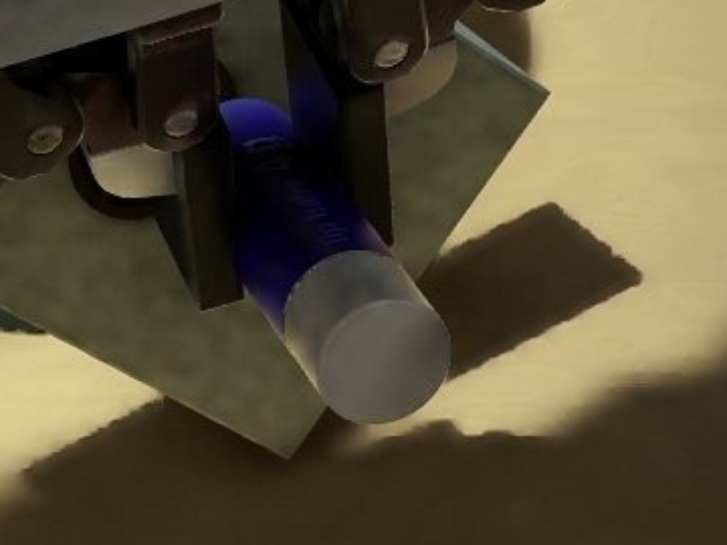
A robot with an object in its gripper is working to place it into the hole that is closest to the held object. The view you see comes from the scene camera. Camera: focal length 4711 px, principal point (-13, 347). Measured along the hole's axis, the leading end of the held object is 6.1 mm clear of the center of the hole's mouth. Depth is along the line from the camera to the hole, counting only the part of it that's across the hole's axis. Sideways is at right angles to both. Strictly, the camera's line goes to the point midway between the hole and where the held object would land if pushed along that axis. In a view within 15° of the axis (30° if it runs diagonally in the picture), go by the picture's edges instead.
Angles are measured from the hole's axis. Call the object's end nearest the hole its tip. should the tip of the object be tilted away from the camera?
no
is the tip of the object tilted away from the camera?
yes
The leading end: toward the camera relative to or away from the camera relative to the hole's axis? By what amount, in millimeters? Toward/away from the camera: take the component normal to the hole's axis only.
9.7 mm away
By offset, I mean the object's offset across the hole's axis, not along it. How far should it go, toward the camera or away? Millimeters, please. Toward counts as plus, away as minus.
+9.7 mm
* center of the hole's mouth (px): (153, 132)
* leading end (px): (236, 157)
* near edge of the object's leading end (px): (194, 118)
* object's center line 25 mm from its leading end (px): (288, 230)
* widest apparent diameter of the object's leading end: 132 px
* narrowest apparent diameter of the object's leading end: 113 px
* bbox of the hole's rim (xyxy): [79, 55, 227, 208]
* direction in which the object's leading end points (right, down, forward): [-0.25, -0.44, 0.86]
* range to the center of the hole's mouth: 67.6 cm
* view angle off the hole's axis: 41.1 deg
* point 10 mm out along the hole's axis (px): (188, 163)
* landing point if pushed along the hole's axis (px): (215, 139)
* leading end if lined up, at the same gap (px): (174, 151)
